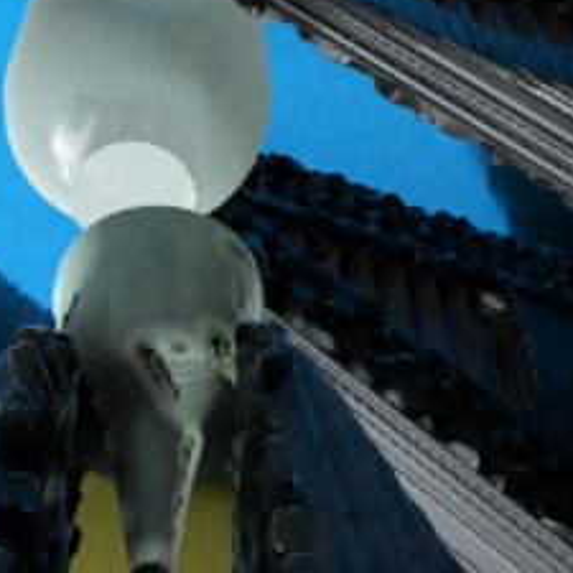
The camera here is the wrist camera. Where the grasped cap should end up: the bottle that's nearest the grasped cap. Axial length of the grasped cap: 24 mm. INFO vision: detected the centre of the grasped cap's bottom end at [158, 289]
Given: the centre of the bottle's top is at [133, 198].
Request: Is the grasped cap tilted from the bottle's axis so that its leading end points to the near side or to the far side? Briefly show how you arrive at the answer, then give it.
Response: If it were straight, the grasped cap would be seen about 33° from end-on
It's seen about 40° from end-on
Its rear end leans 40 - 33 = 7° to the far side, so its leading end points to the near side
Answer: Near side

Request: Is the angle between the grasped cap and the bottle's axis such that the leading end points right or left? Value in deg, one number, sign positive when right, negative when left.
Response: -1

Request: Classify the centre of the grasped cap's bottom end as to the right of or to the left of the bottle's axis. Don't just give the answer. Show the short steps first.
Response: Leading end at [158, 289], bottle at [133, 198]
Gap along the axis ≈ 20.7 mm
Pushed straight on, it lands at [166, 152]
Its miss has a component of 29.8 px right
Scale that way ≈ 11.62 px/mm
Offset = 29.8 / 11.62 = 2.6 mm
Answer: Right

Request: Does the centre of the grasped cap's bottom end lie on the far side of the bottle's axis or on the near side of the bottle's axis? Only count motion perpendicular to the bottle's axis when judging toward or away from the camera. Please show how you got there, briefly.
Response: Leading end at [158, 289], bottle at [133, 198]
Gap along the axis ≈ 20.7 mm
Pushed straight on, it lands at [166, 152]
Its miss has a component of 48.4 px to the near side
Scale that way ≈ 10.49 px/mm
Offset = 48.4 / 10.49 = 4.6 mm
Answer: Near side

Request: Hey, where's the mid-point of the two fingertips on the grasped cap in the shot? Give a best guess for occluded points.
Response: [155, 411]

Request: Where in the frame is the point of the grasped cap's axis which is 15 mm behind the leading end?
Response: [153, 453]

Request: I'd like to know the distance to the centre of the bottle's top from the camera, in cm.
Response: 12.8 cm

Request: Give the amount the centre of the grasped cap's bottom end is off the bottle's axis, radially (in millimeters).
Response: 5.3
